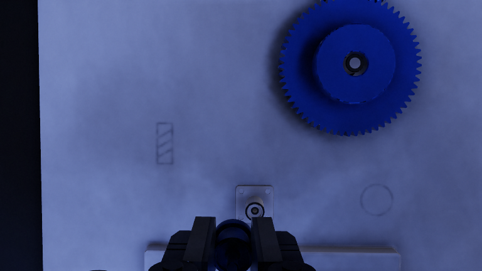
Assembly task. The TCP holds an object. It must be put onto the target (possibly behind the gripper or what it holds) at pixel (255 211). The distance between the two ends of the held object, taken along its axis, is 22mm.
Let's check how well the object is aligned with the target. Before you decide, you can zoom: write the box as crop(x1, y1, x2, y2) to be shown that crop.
crop(190, 161, 300, 271)
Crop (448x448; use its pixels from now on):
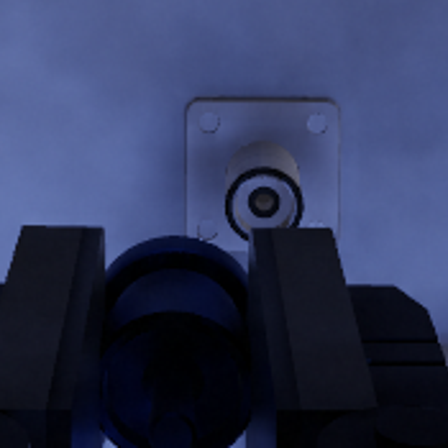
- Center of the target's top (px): (264, 207)
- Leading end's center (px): (175, 311)
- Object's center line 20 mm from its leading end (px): (171, 420)
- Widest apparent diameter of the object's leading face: 167 px
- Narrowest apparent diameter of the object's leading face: 154 px
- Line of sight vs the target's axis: 13°
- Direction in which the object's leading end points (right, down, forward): [0.00, -0.21, 0.98]
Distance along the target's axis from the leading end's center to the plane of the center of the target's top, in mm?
Unclear from nearly end-on: roughly 15 to 36 mm. A look from the side would help.
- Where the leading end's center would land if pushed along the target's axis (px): (186, 221)
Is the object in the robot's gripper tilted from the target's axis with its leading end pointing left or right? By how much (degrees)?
Left, 1°
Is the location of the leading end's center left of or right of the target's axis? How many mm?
Left, 8.3 mm
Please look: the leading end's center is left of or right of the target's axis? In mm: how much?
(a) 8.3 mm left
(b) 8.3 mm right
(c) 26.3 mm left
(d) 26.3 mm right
a
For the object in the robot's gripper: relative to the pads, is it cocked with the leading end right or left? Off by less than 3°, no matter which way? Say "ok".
ok
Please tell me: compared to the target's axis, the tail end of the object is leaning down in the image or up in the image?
Down
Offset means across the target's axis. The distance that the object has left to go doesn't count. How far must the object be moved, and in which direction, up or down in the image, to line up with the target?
1.6 mm up
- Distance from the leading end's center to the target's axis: 8.5 mm
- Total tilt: 8°
